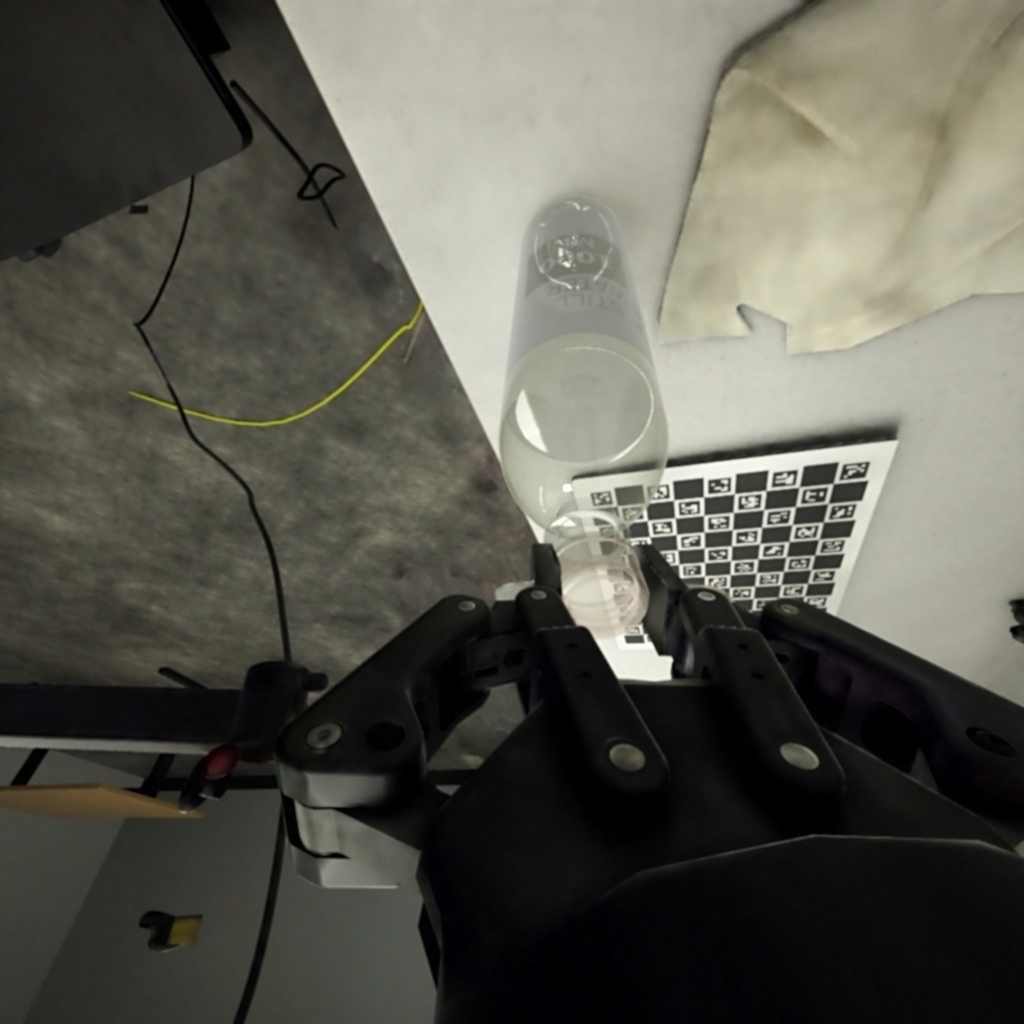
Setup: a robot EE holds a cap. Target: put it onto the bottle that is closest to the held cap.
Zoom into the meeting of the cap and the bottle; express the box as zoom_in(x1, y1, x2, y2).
zoom_in(500, 510, 670, 680)
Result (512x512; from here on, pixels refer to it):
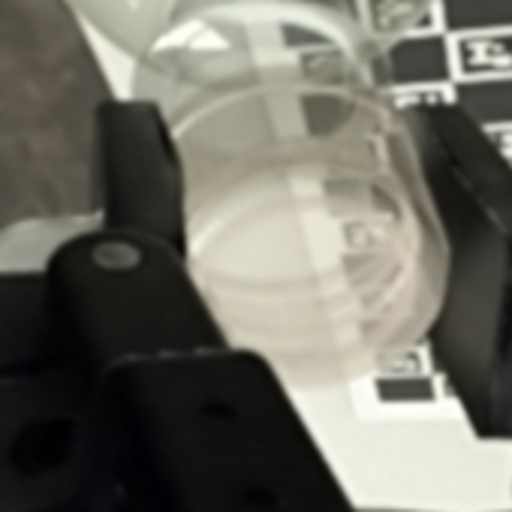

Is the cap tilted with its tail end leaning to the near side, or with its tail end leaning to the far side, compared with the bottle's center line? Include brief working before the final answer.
If it were straight, the cap would be seen about 55° from end-on
It's seen about 39° from end-on
Its tail end leans 55 - 39 = 16° to the near side, so its leading end points to the far side
Answer: near side
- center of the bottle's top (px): (261, 103)
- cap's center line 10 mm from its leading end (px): (291, 234)
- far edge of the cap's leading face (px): (287, 278)
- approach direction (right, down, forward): [0.06, -0.75, 0.66]
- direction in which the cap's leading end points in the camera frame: [-0.01, -0.52, 0.85]
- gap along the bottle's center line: 11.1 mm
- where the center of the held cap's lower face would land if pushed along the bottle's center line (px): (273, 99)
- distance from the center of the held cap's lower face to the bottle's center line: 1.7 mm
